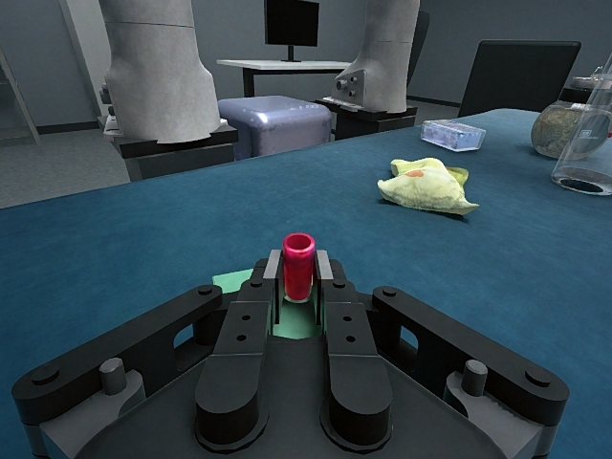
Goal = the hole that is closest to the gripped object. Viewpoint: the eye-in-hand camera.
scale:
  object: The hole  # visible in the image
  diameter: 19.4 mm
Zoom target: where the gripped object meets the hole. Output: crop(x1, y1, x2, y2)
crop(240, 210, 350, 320)
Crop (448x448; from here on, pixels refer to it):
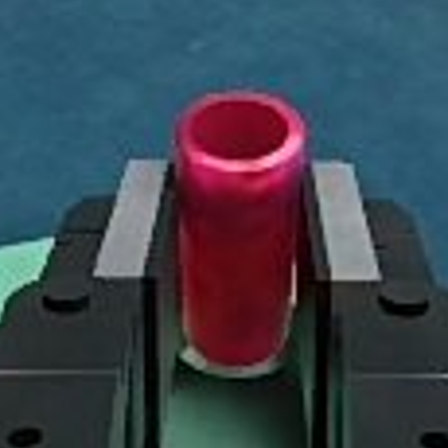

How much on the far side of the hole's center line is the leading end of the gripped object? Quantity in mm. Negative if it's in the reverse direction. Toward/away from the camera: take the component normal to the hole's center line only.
-2.8

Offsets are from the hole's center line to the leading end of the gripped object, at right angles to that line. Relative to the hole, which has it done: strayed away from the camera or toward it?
toward

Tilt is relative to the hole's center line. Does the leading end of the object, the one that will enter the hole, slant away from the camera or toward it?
away

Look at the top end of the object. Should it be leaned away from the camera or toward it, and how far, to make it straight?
Away from the camera, 4 degrees

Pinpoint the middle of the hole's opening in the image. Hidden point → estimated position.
x=236, y=327

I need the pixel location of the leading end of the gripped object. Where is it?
x=236, y=331

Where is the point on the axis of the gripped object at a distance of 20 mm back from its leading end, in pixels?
x=238, y=224

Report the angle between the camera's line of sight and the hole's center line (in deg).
47

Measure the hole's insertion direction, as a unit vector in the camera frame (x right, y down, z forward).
[-0.04, 0.85, 0.52]

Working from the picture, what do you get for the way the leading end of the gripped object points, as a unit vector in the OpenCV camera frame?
[-0.02, 0.82, 0.58]

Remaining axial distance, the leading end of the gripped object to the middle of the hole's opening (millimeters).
2.0 mm

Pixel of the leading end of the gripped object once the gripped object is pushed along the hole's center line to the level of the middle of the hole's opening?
x=236, y=341

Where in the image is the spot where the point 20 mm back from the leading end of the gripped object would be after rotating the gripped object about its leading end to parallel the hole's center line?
x=240, y=217
